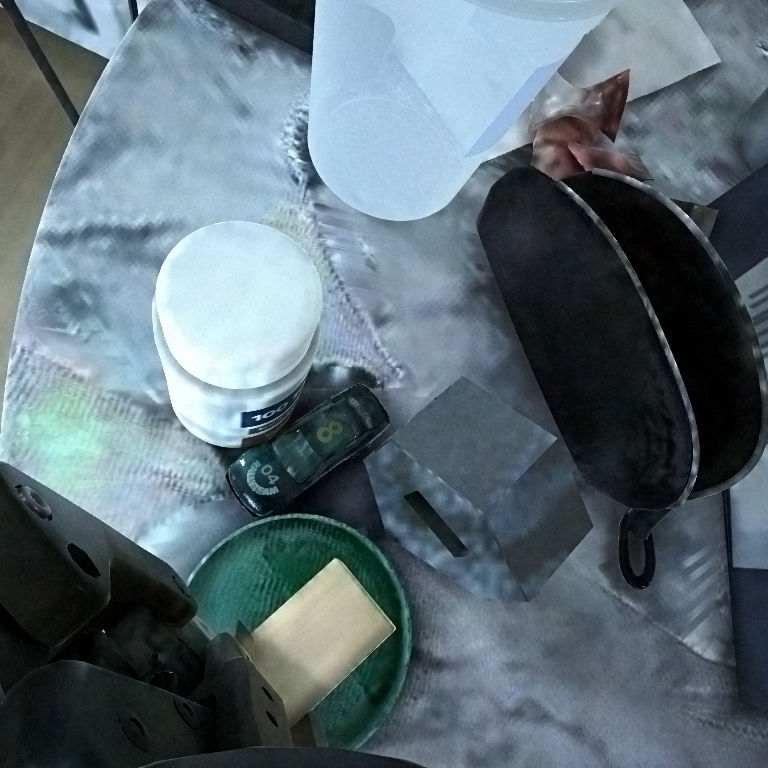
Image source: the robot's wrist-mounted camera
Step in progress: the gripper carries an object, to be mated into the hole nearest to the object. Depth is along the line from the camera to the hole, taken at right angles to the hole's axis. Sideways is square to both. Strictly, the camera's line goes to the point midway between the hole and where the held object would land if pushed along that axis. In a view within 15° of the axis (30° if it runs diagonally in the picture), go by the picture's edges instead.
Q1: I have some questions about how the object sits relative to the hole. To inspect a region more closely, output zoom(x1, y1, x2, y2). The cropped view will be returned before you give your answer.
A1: zoom(240, 448, 560, 768)
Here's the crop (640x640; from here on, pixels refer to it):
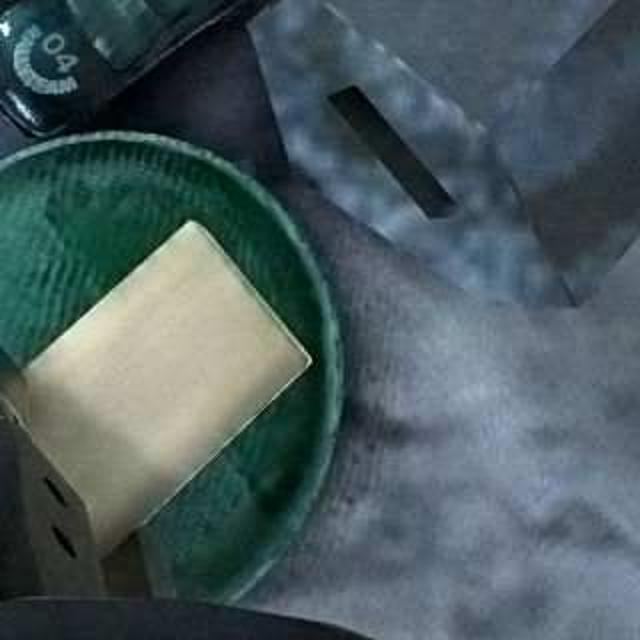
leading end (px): [253, 290]
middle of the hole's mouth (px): [393, 154]
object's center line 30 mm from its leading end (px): [91, 441]
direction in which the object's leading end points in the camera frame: [0.75, -0.63, 0.20]
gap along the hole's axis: 32.9 mm
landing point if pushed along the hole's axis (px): [407, 138]
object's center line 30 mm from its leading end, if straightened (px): [92, 449]
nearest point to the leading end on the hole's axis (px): [246, 298]
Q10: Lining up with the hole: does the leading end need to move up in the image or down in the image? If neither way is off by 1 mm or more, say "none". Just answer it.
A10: none
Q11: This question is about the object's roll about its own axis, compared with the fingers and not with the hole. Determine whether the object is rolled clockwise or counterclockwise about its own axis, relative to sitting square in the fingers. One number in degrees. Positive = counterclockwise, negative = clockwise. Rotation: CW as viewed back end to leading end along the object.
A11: 19
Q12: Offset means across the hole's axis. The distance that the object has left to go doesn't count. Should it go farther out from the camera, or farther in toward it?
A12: Farther out from the camera, 10.5 mm.
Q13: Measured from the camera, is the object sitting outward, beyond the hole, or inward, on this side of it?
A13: Inward
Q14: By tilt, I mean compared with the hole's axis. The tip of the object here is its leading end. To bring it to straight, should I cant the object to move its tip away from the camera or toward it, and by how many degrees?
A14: Tip away from the camera, 11°
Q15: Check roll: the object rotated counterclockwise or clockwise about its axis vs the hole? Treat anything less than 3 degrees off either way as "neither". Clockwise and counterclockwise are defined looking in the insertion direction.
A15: counterclockwise
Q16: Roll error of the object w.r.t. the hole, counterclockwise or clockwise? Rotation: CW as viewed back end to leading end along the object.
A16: counterclockwise
